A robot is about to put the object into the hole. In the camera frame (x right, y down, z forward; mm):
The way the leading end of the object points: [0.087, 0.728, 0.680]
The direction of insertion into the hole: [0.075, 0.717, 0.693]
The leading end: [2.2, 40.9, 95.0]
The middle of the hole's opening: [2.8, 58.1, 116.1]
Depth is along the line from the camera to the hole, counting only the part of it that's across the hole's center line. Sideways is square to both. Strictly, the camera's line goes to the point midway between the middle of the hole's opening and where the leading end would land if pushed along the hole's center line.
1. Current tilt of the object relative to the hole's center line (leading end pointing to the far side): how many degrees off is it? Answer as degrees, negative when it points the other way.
-1

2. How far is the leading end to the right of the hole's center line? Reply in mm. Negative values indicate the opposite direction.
+1

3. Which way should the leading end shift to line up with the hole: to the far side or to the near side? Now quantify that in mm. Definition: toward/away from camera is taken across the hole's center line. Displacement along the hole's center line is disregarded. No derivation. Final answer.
Far side, 3 mm

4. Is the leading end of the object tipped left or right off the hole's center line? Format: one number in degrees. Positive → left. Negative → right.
-1
